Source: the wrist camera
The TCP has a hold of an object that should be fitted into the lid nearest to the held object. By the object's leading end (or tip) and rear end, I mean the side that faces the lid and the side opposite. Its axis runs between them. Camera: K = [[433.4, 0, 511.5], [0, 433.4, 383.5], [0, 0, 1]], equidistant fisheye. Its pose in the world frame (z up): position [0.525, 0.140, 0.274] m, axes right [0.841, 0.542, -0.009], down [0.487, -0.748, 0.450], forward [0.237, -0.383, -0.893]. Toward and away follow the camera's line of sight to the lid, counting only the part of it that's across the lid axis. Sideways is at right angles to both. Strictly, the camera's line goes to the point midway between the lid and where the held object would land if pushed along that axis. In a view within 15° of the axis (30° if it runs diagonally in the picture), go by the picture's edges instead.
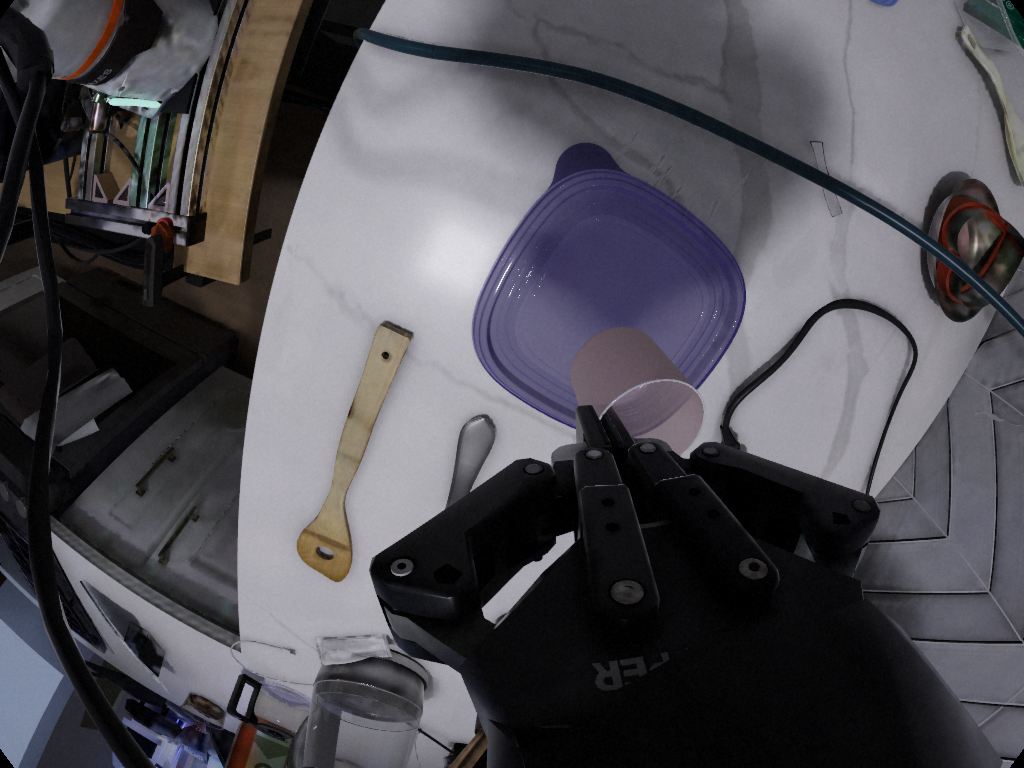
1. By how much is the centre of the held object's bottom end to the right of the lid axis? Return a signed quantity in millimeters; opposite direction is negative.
-14.2
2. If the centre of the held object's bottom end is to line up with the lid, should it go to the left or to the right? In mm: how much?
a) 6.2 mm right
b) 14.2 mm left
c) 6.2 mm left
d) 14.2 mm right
d
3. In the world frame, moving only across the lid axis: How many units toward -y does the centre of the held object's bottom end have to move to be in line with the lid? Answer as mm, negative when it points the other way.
-7.5
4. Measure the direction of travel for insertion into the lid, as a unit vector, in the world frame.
[0.00, 0.00, -1.00]
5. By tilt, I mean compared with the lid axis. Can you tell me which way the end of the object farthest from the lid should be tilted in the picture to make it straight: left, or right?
Left
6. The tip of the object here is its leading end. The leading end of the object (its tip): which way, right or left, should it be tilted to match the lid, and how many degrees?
Right, 2°
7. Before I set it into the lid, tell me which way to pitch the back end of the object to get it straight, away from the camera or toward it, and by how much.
Toward the camera by 10°
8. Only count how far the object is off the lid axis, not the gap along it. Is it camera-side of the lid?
Yes.
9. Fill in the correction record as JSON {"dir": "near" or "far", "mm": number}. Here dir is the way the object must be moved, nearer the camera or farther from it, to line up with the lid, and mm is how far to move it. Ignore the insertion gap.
{"dir": "far", "mm": 13.8}
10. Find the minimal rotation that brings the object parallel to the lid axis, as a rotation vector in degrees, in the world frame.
[-2, -10, 0]
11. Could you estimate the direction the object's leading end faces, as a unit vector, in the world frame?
[-0.17, 0.04, -0.99]
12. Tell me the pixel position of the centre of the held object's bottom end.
[614, 366]
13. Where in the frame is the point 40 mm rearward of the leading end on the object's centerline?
[644, 418]
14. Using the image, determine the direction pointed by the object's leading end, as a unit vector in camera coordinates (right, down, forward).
[-0.11, -0.55, 0.83]
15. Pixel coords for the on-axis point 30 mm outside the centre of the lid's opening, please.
[629, 338]
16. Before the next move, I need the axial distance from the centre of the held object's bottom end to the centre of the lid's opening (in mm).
78.3 mm
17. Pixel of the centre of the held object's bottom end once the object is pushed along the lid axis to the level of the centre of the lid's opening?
[589, 315]
